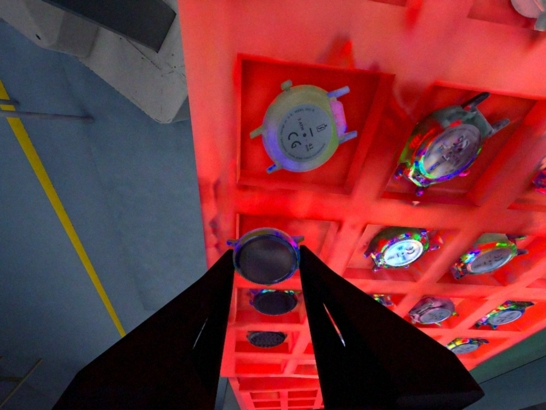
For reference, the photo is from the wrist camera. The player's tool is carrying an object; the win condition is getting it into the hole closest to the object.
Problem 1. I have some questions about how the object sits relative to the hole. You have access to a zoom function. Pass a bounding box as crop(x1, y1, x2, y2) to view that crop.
crop(140, 120, 380, 360)
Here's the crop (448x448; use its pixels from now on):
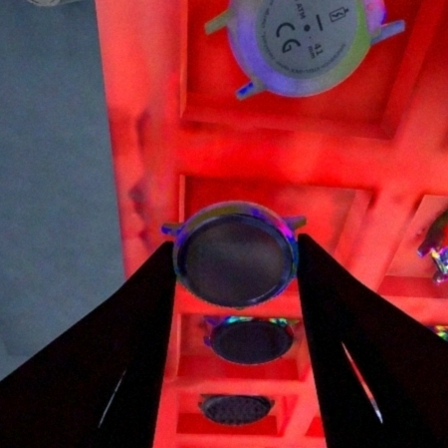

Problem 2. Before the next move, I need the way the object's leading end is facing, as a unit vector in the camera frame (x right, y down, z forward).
[-0.02, -0.38, 0.92]

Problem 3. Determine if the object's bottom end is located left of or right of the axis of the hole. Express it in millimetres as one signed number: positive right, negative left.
-11

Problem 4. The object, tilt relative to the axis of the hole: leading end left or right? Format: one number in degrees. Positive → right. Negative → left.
0

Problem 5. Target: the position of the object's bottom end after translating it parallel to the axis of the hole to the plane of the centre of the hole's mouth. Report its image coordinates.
(236, 232)

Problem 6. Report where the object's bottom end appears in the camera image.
(236, 243)

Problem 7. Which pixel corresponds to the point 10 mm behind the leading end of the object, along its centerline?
(235, 262)

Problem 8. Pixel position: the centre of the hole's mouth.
(266, 241)

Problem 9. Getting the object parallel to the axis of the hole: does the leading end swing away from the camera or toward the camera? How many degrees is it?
8 degrees toward

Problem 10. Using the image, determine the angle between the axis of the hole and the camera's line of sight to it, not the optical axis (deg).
45

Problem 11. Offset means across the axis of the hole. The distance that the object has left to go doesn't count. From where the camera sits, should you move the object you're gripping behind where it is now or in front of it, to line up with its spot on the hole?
Behind

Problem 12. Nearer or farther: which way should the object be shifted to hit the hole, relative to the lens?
Farther
